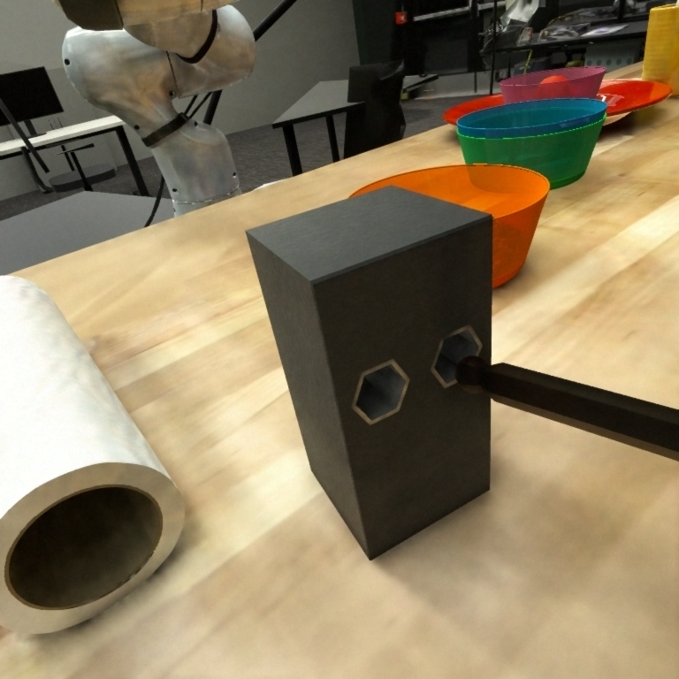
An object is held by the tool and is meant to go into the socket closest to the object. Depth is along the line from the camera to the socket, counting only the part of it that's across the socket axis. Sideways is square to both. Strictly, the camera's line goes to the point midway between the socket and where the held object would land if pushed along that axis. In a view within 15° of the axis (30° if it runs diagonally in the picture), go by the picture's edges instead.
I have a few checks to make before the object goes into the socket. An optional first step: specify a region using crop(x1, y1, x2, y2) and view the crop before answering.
crop(410, 250, 600, 440)
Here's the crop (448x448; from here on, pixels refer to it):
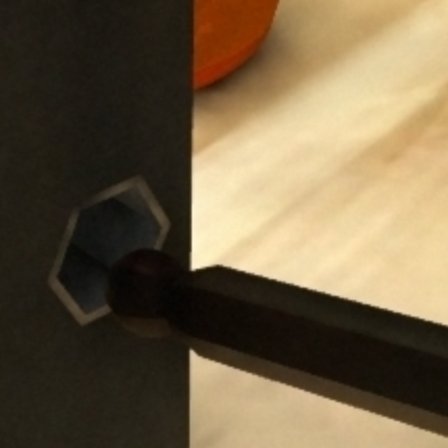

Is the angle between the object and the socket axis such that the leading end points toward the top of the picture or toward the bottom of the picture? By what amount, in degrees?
down, 17°

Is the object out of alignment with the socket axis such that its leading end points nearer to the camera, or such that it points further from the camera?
nearer

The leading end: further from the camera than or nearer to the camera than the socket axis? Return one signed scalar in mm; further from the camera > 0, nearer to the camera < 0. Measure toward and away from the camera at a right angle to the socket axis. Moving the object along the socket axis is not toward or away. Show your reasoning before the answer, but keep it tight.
Leading end at (116, 283), socket at (110, 251)
Gap along the axis ≈ 1.2 mm
Pushed straight in, it lands at (109, 278)
Its miss has a component of 15.1 px further from the camera
Scale that way ≈ 5.86 px/mm
Offset = 15.1 / 5.86 = 2.6 mm
So: 2.6

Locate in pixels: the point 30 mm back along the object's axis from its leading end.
(398, 369)

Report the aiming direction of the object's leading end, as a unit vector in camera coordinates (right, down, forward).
[-0.72, -0.23, 0.66]
